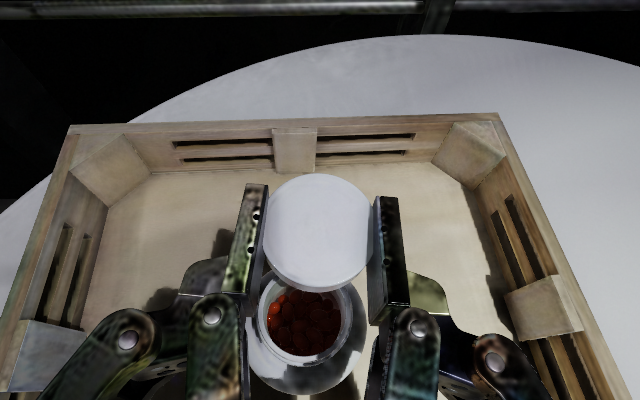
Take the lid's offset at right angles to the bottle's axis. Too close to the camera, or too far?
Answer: Too far.
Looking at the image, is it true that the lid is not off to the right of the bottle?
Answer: No
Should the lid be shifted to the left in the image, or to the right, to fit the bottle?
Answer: It should be shifted to the left.
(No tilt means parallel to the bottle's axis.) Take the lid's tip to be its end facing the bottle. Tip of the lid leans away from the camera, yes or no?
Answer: Yes
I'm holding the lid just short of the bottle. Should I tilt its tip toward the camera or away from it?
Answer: Toward the camera.
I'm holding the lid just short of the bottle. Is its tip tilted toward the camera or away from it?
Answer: Away from the camera.
